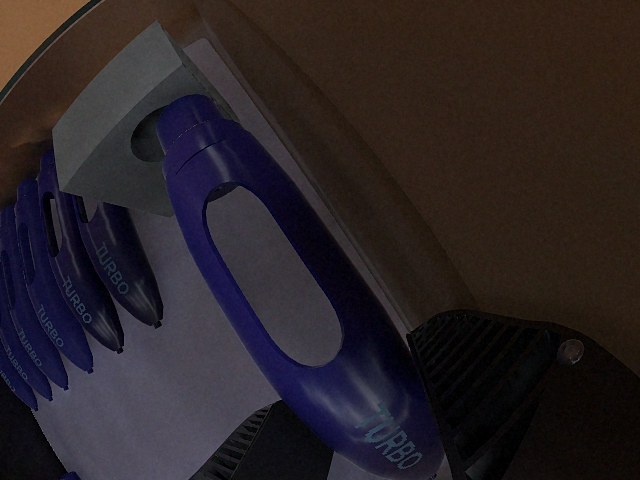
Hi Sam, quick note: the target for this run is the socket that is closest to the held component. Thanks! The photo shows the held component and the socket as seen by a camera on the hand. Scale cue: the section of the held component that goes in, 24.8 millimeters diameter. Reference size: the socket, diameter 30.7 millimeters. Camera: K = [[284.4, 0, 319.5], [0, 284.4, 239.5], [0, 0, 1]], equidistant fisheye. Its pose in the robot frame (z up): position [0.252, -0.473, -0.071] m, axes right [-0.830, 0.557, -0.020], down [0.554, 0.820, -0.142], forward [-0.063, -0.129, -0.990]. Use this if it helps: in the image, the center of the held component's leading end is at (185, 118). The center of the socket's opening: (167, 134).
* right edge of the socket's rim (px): (201, 115)
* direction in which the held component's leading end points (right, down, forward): [-0.56, -0.81, 0.15]
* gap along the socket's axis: 2.7 mm
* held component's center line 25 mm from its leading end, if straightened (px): (211, 166)
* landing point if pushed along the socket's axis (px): (183, 114)

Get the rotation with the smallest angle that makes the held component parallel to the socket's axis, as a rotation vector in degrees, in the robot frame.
[-1, 0, 0]

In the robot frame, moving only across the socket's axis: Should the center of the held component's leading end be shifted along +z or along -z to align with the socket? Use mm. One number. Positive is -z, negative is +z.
+4.1

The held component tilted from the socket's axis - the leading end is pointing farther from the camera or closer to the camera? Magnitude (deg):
1 degree farther

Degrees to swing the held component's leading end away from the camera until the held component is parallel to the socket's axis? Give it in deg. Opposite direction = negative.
-1

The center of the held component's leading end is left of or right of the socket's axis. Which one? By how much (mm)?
9.0 mm right

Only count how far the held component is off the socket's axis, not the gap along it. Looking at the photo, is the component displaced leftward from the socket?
No

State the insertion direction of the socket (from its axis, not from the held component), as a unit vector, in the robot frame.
[0.00, -1.00, 0.00]

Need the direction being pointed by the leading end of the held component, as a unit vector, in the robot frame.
[0.01, -1.00, -0.02]

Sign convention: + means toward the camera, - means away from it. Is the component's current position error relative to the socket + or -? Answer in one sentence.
The error is +.

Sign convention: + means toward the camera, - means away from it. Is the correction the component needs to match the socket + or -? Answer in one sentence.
The correction is -.
